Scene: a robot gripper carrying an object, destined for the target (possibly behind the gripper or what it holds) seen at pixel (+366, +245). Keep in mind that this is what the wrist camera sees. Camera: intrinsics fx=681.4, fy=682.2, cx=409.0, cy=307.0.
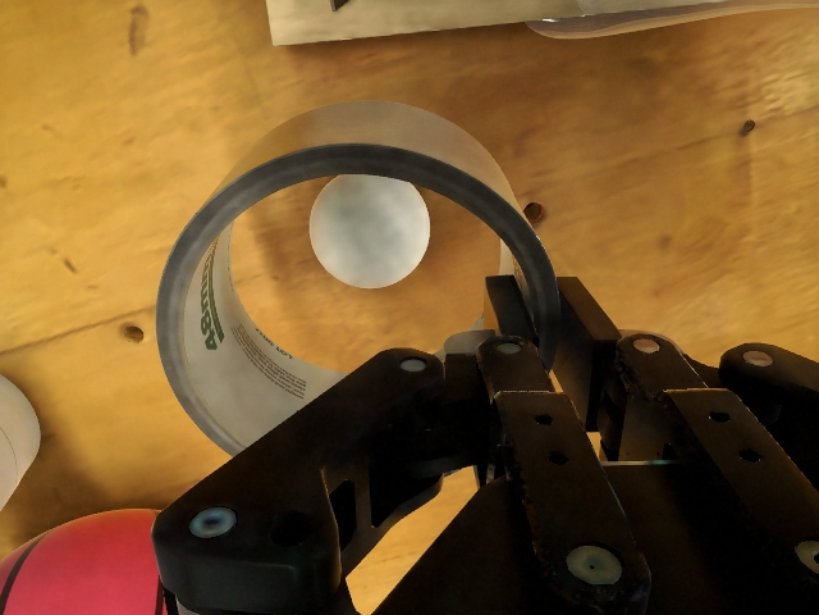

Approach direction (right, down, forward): [-0.01, -0.38, 0.93]
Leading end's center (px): (364, 257)
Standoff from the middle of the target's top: 11 mm
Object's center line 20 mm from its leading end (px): (360, 287)

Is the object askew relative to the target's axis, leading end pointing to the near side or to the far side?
Near side
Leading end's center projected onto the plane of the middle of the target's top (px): (366, 246)
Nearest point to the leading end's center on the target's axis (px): (364, 257)

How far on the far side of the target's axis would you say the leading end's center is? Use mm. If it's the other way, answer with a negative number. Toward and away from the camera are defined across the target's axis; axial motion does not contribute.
0
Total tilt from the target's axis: 4°
